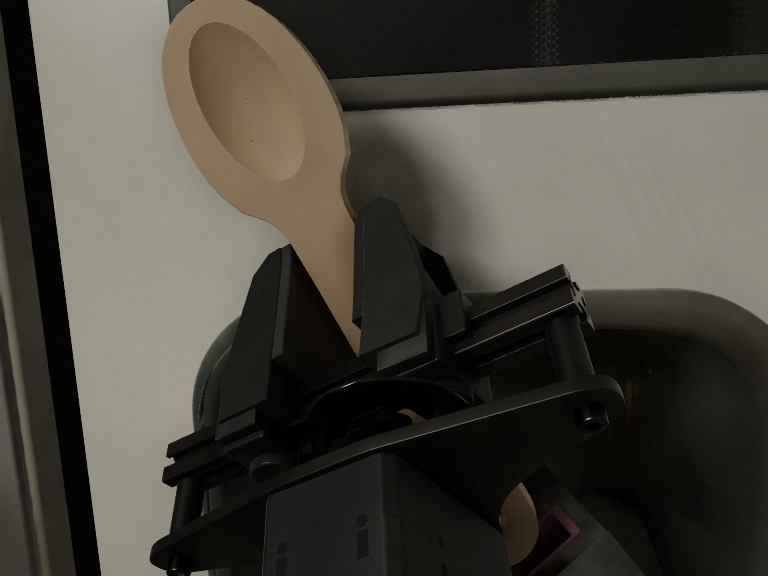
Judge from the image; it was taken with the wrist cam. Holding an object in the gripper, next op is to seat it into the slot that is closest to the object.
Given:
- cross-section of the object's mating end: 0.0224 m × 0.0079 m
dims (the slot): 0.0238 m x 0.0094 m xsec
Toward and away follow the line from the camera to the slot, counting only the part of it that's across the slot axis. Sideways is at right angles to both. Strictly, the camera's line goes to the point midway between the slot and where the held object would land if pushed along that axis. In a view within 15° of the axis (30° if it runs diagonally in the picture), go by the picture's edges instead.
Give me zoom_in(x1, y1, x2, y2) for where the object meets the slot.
zoom_in(450, 396, 630, 576)
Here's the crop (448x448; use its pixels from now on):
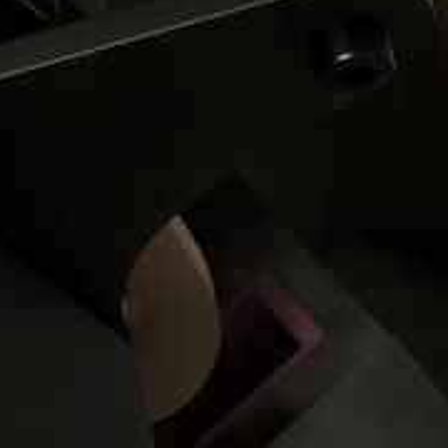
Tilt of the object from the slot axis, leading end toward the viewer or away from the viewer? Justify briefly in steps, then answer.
Leading end at (156, 399)
10 mm back along its center line: (110, 321)
If it were straight, that would be at (108, 350)
The difference has a component of 24.9 px away from the viewer
At about 7.88 px/mm, that's 24.9 / 7.88 = 3.2 mm
Its rear end leans asin(3.2 / 10) = 19° that way, so its leading end points toward the viewer
Final answer: toward
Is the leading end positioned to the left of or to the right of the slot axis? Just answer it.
left
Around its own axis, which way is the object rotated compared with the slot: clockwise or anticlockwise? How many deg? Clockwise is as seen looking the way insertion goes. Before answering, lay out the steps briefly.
Across its leading end, its midline runs from (107, 421) to (205, 377)
Matched to the slot, that would run from (110, 429) to (201, 370)
So it's rolled about 16° clockwise
Final answer: clockwise, 16 degrees
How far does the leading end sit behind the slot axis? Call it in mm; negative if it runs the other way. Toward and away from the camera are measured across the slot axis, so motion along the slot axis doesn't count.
-2.9
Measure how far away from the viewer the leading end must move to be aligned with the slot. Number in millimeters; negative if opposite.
2.9
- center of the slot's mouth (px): (194, 393)
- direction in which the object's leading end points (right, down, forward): [0.49, 0.86, 0.15]
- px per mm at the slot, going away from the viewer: 7.9
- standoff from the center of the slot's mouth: 7.1 mm
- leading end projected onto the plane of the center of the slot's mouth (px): (188, 433)
